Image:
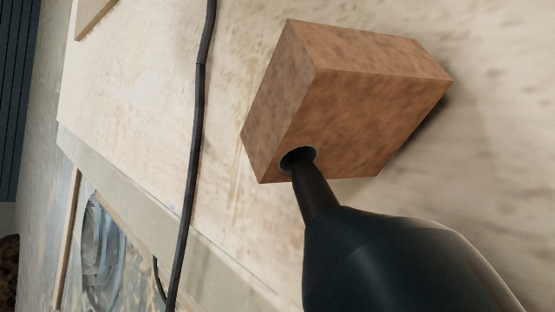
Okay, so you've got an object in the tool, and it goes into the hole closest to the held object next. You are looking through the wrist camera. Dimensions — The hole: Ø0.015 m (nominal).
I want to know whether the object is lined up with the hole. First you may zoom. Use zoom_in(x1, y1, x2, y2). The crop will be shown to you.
zoom_in(240, 100, 410, 270)
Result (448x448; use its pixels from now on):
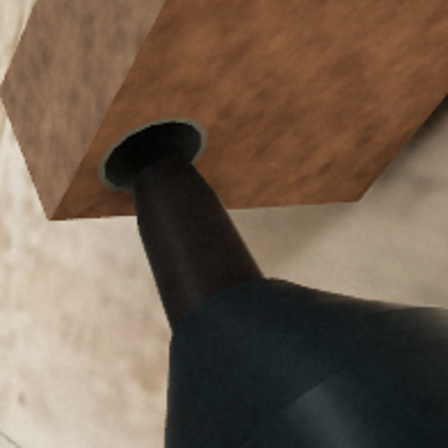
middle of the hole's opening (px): (153, 156)
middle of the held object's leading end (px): (163, 180)
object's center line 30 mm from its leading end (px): (237, 348)
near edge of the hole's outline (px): (140, 129)
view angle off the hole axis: 57 deg
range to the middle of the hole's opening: 15.3 cm
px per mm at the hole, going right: 7.0
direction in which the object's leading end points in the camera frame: [-0.28, -0.71, 0.64]
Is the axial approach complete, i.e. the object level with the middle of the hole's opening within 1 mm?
yes
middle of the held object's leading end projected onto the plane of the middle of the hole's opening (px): (162, 177)
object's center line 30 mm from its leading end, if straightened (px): (246, 355)
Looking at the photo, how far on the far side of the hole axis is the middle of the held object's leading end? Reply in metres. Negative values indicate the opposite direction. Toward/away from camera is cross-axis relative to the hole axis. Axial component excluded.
0.0064
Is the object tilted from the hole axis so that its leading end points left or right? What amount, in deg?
right, 1 deg
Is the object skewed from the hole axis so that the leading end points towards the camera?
no
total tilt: 6 deg
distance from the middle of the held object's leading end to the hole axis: 0.0064 m
